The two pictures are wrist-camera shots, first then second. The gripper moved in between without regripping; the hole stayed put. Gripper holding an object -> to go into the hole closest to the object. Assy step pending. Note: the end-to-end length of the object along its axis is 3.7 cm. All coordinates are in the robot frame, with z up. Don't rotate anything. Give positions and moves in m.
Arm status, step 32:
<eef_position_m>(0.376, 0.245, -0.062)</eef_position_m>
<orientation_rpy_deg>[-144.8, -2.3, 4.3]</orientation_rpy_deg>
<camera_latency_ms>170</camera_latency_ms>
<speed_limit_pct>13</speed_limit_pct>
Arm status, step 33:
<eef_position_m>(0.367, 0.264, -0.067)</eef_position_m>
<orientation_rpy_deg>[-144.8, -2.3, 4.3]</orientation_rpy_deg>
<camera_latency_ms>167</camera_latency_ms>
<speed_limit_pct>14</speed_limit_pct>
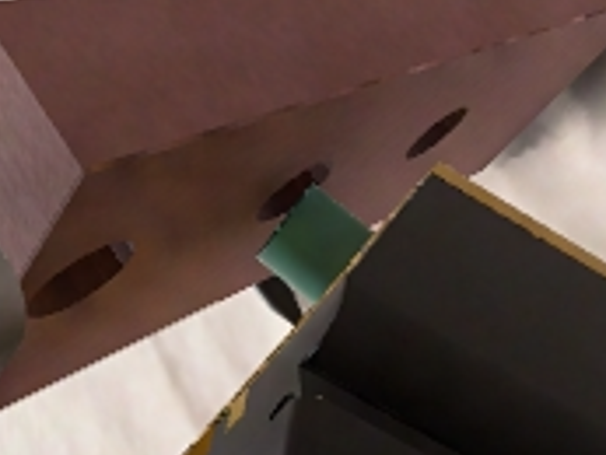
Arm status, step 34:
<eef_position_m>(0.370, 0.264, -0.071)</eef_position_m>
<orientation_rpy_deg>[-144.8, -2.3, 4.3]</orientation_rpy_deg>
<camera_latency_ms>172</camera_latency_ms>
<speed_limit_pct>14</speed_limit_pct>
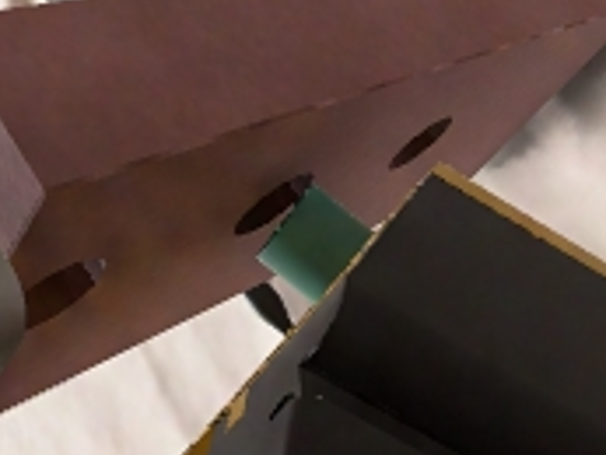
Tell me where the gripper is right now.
(0.370, 0.264, -0.071)
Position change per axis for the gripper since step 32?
(-0.006, 0.019, -0.009)
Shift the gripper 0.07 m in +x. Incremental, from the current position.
(0.070, 0.000, 0.000)
